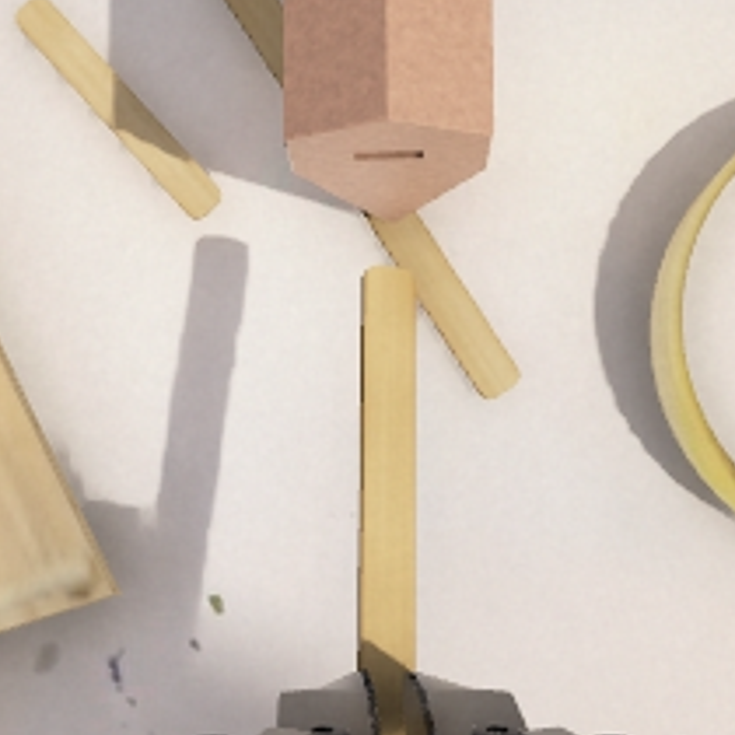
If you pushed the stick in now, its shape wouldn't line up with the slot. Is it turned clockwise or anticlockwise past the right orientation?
It's turned clockwise past it.
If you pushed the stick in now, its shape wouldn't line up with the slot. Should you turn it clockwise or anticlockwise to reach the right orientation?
Turn it anticlockwise.
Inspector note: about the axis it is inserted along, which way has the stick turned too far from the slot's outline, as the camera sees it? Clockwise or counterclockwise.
clockwise
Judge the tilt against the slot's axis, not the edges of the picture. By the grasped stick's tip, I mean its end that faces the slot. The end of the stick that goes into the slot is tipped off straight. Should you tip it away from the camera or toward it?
toward
